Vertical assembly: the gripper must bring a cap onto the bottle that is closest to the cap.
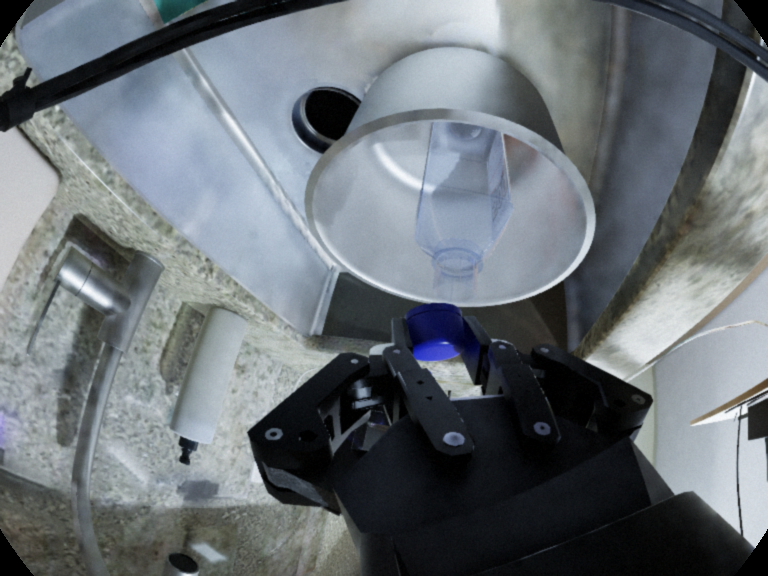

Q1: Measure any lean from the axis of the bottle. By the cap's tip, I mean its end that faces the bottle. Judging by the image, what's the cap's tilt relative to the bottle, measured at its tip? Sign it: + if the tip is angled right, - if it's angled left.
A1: -13°
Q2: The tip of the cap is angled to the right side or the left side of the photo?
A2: It is angled to the left side.
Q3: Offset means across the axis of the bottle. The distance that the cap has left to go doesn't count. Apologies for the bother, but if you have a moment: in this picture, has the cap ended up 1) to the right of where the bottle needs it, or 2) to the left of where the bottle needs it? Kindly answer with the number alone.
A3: 2
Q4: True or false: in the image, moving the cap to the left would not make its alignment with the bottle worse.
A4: False
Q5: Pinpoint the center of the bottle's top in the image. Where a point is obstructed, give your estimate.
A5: [454, 293]
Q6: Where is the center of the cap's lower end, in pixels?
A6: [433, 316]
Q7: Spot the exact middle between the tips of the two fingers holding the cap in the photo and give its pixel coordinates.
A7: [432, 331]
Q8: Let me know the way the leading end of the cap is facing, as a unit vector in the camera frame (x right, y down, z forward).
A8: [-0.03, -0.86, 0.51]
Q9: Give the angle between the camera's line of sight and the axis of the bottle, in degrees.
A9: 62 degrees
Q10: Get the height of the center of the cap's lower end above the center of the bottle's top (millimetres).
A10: 16.1 mm
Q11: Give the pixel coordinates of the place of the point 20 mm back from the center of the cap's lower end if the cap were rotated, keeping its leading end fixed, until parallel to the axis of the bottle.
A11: [428, 350]
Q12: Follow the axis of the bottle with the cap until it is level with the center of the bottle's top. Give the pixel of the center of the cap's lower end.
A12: [436, 290]
